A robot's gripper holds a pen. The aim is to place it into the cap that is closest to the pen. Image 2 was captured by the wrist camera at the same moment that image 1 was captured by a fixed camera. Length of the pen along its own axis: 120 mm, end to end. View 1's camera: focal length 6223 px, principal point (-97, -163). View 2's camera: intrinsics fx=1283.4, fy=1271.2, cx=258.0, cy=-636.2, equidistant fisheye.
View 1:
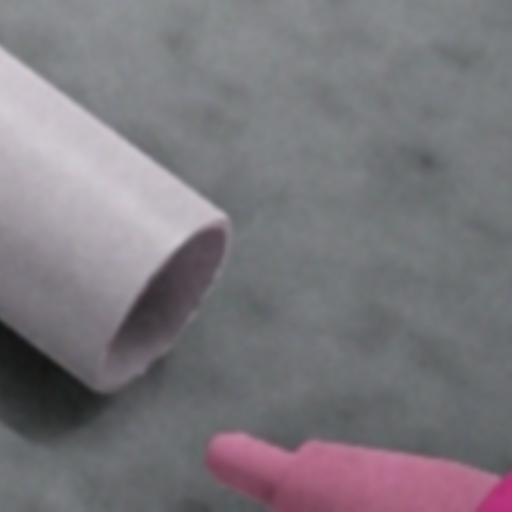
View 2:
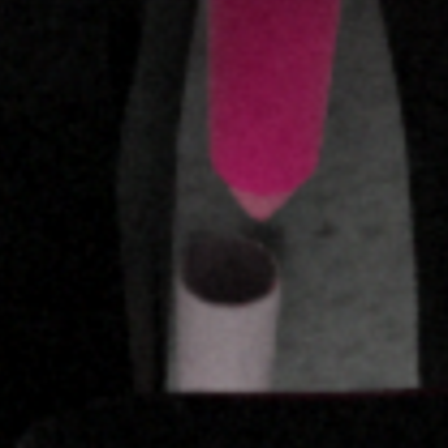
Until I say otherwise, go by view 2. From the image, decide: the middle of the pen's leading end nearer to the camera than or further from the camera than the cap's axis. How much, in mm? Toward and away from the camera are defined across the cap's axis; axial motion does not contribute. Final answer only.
further, 4.9 mm
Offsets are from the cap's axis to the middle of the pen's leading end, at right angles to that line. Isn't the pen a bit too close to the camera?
No
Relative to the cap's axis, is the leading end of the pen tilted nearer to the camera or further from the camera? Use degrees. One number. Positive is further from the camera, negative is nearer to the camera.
15
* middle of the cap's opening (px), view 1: (164, 306)
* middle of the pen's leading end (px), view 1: (213, 451)
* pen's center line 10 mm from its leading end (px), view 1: (332, 502)
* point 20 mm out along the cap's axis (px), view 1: (376, 465)
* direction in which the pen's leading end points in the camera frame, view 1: [-0.83, -0.32, 0.44]
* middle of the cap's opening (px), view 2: (229, 271)
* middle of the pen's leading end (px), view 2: (259, 212)
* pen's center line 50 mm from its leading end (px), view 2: (271, 53)
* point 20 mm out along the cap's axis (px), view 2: (232, 195)
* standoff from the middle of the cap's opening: 10.0 mm
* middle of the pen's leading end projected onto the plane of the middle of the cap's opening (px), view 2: (257, 249)
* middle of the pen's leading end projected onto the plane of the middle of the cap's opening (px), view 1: (108, 371)
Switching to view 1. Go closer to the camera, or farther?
Farther.
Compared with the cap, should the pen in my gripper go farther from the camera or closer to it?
It should go farther from the camera.
